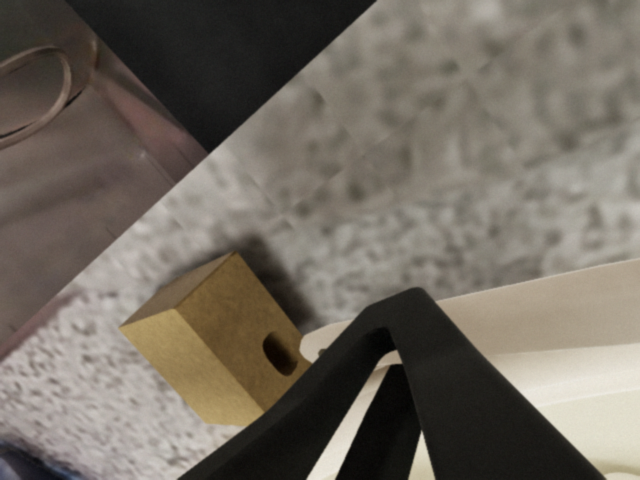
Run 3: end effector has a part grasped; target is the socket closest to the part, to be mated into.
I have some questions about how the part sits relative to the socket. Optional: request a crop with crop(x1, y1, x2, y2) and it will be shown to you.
crop(230, 300, 360, 430)
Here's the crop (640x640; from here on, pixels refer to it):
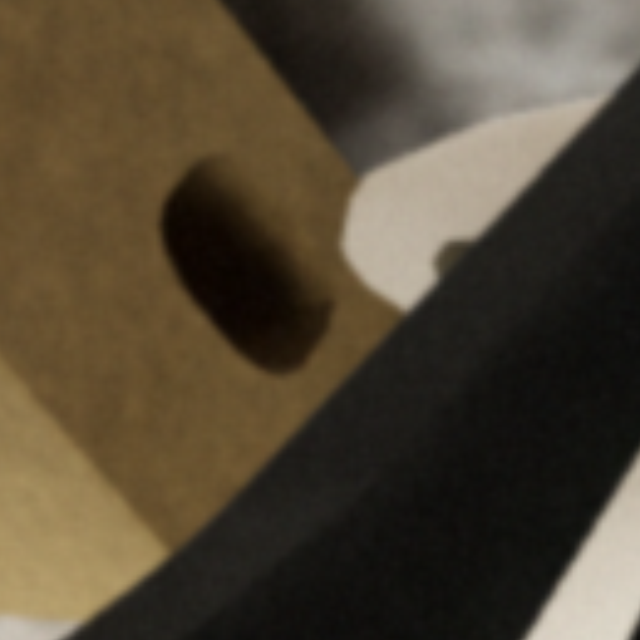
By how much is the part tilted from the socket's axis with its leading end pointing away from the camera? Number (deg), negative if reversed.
-1.4
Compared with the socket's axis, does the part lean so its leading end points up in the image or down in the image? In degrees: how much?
0.8 degrees down
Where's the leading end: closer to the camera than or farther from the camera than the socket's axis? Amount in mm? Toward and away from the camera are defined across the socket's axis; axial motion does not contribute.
4.9 mm closer
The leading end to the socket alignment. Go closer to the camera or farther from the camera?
farther
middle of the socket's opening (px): [250, 263]
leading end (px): [369, 252]
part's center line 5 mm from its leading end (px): [432, 242]
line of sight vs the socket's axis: 38.2 degrees
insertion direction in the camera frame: [-0.68, 0.27, 0.68]
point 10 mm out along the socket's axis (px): [354, 249]
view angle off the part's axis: 42.9 degrees
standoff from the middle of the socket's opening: 16.8 mm
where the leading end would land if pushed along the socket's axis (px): [187, 276]
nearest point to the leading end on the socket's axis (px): [432, 239]
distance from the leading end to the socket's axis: 4.9 mm
